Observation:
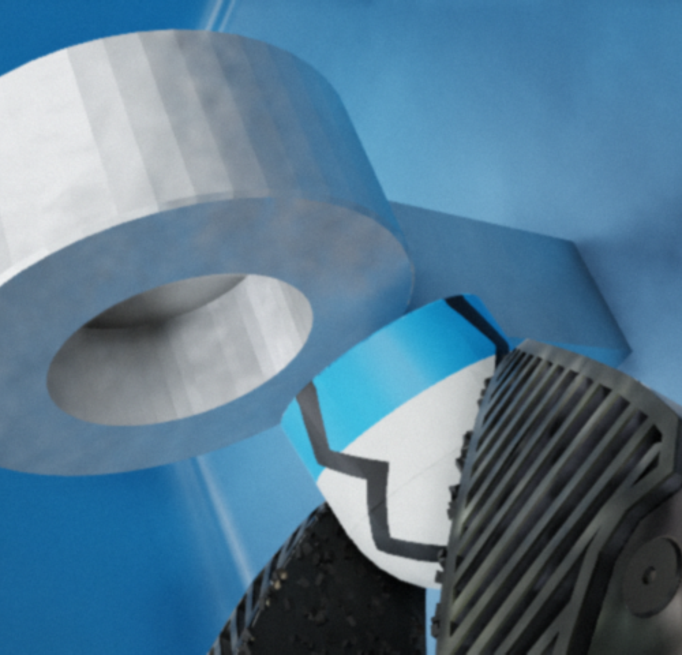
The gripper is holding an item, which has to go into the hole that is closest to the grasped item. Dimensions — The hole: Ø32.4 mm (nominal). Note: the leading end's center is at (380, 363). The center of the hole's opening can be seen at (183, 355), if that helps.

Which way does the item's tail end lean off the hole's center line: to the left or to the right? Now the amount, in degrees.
right, 12 deg
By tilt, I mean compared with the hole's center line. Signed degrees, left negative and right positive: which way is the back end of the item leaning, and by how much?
+12°
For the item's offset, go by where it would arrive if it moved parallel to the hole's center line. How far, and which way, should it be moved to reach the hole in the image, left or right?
21.2 mm left
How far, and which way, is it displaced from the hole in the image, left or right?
21.2 mm right
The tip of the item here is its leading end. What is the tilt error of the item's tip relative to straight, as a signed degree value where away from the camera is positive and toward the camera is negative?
-11°
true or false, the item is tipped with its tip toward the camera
true
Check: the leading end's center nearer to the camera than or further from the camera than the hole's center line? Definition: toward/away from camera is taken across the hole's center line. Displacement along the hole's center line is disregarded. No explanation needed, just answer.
nearer
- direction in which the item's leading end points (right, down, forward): [-0.53, -0.80, 0.27]
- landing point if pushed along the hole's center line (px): (347, 284)
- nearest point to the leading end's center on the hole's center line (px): (210, 437)
